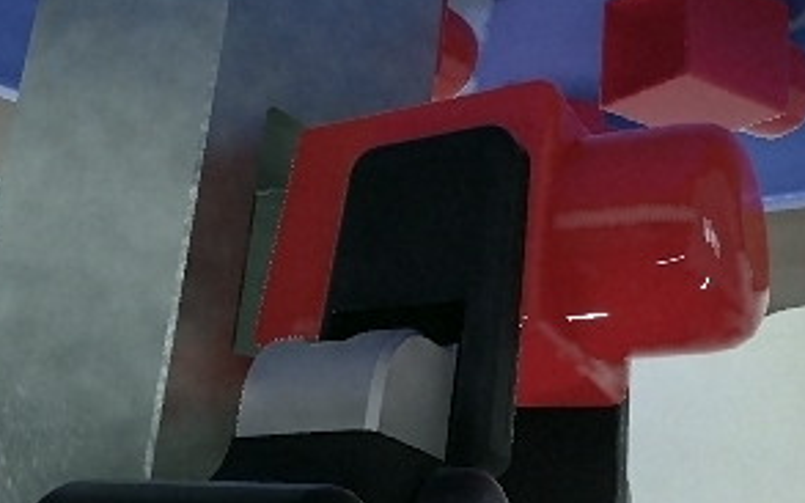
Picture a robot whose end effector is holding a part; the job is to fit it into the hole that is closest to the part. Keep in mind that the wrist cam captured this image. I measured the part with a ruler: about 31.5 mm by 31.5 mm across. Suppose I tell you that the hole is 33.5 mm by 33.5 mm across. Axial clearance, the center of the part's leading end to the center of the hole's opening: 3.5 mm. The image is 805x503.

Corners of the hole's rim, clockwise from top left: x=267, y=102, x=399, y=179, x=376, y=381, x=230, y=352
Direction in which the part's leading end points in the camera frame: [-0.87, 0.10, 0.48]
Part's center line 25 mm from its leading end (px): x=501, y=258
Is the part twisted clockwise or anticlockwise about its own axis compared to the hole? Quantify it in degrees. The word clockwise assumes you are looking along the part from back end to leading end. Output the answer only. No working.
10° clockwise
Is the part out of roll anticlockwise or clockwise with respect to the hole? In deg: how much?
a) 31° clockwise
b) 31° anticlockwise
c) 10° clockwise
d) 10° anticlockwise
c
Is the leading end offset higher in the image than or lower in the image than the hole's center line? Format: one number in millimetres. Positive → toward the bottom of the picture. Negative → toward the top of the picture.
+3.2
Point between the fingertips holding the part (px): x=507, y=210
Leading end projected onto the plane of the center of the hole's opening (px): x=327, y=275
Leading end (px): x=347, y=275
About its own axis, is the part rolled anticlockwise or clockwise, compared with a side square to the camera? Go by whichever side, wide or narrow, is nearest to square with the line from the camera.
Clockwise
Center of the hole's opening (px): x=326, y=253
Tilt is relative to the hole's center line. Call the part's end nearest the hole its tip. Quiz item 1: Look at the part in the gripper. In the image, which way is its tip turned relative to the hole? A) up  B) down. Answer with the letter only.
B
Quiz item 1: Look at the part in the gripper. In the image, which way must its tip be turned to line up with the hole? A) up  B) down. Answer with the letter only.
A
